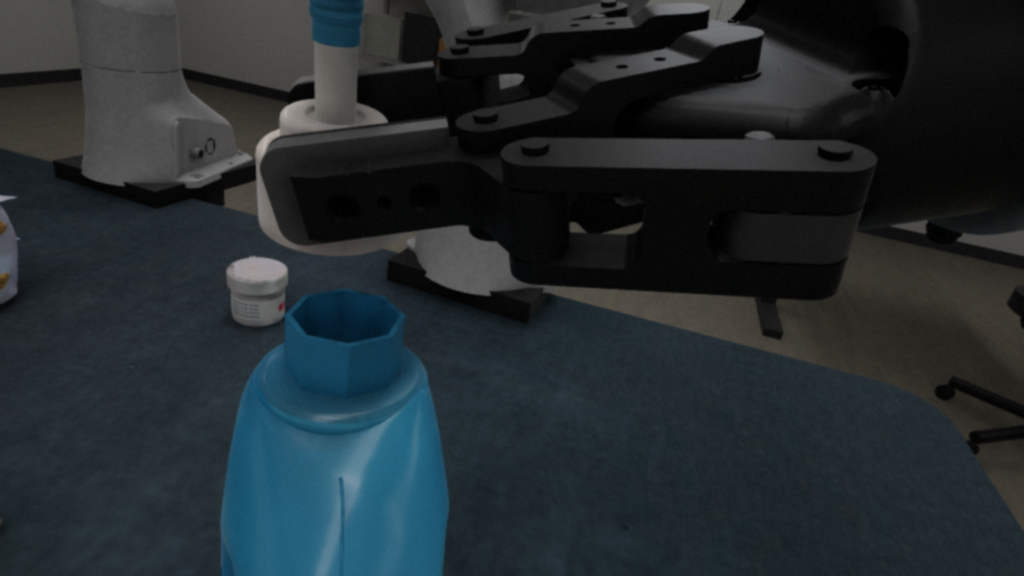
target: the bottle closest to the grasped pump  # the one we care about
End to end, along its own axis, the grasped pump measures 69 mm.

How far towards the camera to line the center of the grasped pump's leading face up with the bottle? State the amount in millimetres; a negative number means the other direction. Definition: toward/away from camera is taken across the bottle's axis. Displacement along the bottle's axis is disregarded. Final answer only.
8.3
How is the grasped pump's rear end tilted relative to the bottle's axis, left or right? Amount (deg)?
Left, 1 degree
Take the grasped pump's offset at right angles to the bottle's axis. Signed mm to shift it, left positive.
-3.9 mm
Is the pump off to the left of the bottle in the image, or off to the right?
It's off to the left.
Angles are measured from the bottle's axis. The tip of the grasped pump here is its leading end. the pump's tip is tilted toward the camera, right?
no
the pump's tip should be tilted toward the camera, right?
yes
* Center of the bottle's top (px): (346, 315)
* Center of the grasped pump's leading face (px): (334, 219)
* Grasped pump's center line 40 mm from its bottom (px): (336, 55)
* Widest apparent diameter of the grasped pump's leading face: 148 px
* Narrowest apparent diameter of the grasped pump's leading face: 68 px
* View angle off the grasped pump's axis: 62 degrees
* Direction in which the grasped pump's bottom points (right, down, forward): [-0.17, 0.82, 0.54]
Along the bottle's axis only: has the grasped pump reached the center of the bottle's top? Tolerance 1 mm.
No
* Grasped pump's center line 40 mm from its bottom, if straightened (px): (340, 51)
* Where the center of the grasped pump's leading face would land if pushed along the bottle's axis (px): (332, 299)
